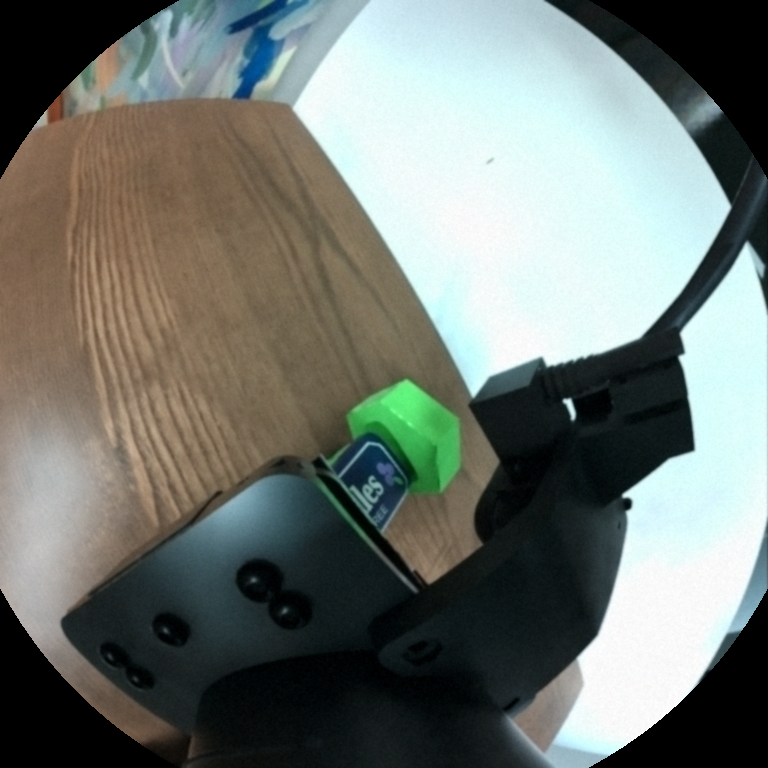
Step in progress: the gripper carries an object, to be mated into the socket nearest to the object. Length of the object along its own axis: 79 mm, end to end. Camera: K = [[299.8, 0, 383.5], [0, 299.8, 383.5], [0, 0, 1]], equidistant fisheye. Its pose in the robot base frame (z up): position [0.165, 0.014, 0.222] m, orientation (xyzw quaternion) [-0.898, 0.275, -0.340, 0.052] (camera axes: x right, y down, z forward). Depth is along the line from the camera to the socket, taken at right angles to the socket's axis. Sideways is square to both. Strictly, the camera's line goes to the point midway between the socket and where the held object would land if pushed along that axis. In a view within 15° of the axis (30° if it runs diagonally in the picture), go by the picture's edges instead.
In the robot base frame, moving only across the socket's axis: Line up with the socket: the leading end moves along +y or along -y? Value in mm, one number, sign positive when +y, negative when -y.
2.4

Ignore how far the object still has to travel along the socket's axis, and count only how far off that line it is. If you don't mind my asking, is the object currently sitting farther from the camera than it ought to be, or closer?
farther

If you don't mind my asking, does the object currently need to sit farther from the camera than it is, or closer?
closer

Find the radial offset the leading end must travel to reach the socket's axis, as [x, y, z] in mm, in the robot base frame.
[0.0, 2.4, 4.6]

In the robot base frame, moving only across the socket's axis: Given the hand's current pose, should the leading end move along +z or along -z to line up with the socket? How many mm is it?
+z, 4.6 mm

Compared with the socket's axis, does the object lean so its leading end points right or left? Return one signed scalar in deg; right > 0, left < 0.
-7

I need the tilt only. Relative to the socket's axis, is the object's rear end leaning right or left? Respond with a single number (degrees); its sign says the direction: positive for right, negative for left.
7

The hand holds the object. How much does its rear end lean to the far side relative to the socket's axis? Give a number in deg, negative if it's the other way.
-8

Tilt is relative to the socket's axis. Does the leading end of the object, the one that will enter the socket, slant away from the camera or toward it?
away

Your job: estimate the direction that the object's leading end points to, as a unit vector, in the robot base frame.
[0.98, 0.07, -0.17]

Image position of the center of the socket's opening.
[391, 453]

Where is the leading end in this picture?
[384, 461]

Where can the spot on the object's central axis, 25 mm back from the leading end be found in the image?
[361, 492]

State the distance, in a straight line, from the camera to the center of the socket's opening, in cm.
16.6 cm

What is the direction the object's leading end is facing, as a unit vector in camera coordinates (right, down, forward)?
[0.47, -0.46, 0.75]

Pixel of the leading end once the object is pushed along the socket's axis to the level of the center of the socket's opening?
[388, 457]

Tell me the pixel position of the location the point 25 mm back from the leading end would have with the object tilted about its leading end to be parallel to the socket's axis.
[354, 490]

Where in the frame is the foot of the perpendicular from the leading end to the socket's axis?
[387, 457]

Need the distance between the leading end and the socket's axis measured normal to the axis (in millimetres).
5.2 mm
